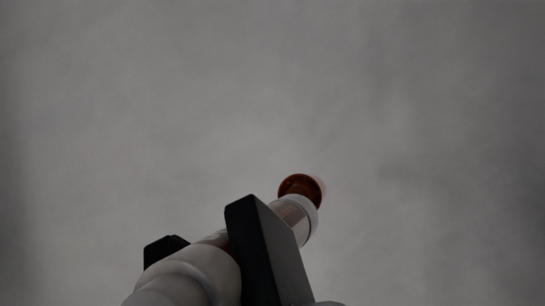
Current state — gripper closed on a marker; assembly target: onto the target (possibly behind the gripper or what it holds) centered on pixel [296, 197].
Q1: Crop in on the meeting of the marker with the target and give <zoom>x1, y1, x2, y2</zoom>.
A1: <zoom>240, 150, 350, 260</zoom>
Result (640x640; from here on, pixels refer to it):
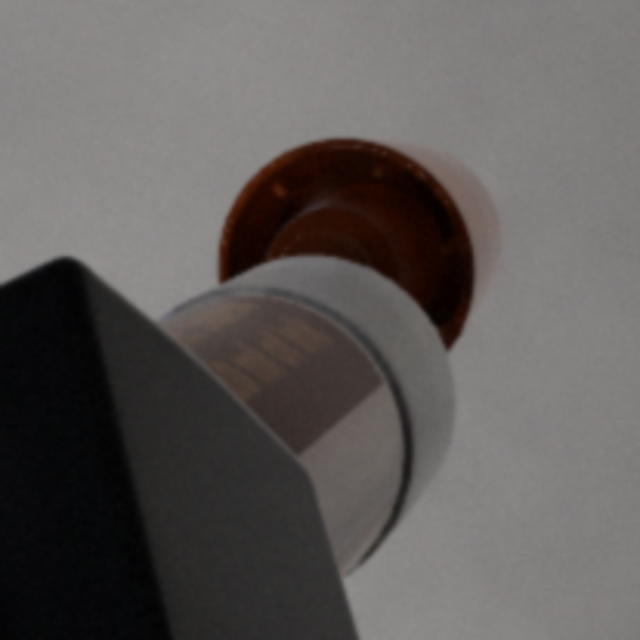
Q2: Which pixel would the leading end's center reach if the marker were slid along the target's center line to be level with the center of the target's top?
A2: [348, 374]
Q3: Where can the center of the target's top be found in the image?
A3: [326, 278]
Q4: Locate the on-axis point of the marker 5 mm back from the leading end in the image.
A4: [298, 410]
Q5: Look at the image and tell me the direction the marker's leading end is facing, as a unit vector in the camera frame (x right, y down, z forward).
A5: [0.26, -0.03, 0.97]
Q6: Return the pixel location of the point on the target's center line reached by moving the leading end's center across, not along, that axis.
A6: [292, 295]
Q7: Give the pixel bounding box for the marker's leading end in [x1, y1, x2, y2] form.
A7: [177, 254, 457, 540]
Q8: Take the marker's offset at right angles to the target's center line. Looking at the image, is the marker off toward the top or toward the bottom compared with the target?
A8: It's off toward the bottom of the image.
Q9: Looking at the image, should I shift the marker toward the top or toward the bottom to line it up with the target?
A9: Shift it toward the top of the image.
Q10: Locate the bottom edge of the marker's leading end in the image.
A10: [316, 539]
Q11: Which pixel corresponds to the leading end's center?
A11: [315, 397]
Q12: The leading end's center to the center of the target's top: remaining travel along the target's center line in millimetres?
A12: Hard to tell from nearly end-on: roughly 6 to 24 mm. A side view would help.
